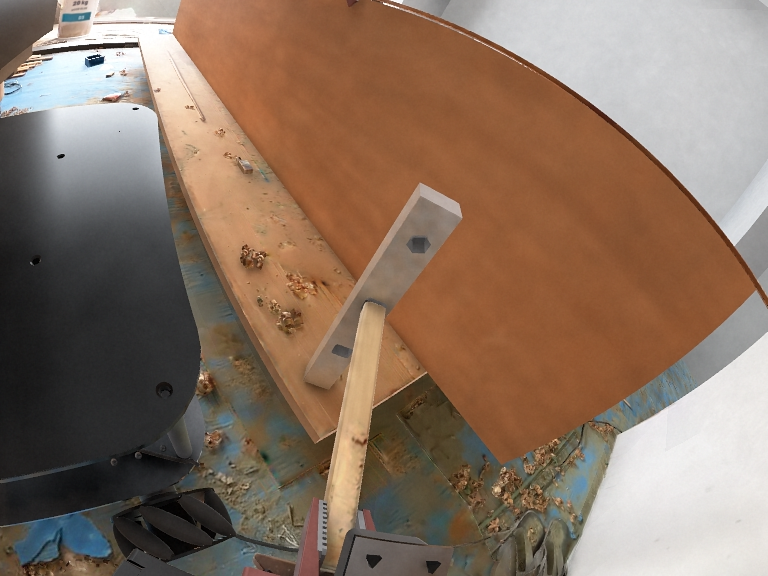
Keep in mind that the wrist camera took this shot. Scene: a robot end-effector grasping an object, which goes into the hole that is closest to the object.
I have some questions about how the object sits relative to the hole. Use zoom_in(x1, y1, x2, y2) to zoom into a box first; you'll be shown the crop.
zoom_in(320, 270, 430, 380)
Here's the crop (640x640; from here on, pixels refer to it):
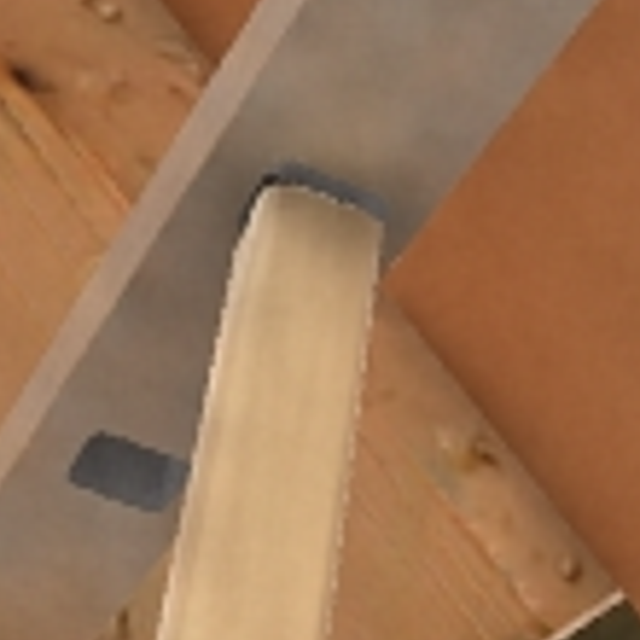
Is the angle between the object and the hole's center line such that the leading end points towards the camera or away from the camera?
away
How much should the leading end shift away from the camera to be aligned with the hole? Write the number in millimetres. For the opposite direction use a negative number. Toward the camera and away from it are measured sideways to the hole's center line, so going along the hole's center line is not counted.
0
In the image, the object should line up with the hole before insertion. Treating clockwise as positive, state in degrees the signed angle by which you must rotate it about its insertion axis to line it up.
+6.1°
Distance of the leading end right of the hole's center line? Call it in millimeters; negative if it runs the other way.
0
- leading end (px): (309, 233)
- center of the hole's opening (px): (312, 217)
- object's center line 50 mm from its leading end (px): (273, 451)
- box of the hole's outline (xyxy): [228, 154, 398, 276]
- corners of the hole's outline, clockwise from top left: (279, 154), (398, 204), (344, 276), (228, 229)
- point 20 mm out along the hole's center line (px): (299, 313)
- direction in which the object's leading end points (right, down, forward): [0.07, -0.53, 0.85]
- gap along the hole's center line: 4 mm
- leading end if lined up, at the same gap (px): (310, 234)
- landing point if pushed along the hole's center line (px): (312, 216)
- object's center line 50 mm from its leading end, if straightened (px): (273, 496)
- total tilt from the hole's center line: 10.5°
